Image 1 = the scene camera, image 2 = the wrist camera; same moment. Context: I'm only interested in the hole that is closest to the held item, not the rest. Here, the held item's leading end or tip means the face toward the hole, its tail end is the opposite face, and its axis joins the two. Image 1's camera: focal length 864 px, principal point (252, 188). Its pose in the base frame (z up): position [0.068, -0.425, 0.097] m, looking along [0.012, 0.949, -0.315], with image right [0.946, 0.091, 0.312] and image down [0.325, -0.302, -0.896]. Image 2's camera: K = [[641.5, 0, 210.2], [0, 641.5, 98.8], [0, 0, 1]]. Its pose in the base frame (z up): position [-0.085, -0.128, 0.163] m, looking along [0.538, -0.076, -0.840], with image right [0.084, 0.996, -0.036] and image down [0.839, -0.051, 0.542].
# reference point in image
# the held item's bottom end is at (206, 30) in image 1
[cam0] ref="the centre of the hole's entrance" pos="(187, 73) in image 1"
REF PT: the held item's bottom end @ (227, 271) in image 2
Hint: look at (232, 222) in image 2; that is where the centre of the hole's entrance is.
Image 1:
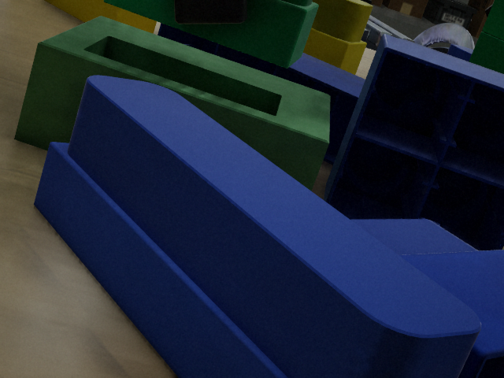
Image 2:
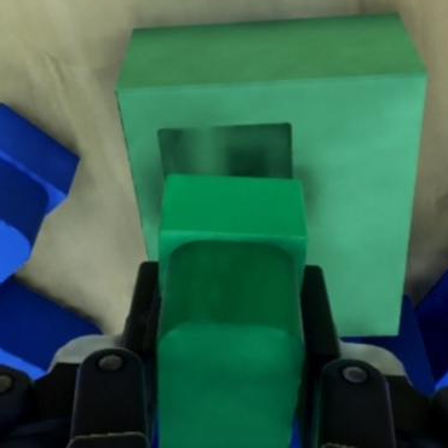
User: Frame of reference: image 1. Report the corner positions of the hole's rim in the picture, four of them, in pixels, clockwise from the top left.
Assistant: (82, 49), (108, 35), (282, 95), (276, 116)

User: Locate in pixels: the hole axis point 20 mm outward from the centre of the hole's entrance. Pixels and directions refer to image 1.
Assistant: (205, 17)

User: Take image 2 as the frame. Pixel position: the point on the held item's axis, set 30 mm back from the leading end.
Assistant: (226, 377)

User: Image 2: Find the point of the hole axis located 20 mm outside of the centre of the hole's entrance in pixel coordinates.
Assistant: (231, 279)

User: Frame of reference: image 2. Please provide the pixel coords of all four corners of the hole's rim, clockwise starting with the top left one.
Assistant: (156, 129), (291, 122), (295, 300), (184, 303)

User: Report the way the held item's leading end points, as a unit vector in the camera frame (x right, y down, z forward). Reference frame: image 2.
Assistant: [0.03, -0.54, 0.84]

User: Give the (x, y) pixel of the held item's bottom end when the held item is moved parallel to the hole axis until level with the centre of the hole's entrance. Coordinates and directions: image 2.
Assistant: (228, 227)

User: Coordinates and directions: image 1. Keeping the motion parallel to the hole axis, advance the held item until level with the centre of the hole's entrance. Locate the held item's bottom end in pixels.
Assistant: (191, 76)

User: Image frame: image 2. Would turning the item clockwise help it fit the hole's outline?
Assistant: No.

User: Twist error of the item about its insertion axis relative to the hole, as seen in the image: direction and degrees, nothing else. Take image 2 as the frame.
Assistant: clockwise 6°

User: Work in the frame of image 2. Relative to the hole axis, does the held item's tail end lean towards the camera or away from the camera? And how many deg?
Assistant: 0 degrees

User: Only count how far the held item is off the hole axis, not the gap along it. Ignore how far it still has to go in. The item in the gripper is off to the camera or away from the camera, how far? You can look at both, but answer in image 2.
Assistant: Away from the camera, 1.7 mm.

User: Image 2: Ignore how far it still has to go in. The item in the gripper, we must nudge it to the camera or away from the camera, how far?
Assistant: To the camera, 1.7 mm.
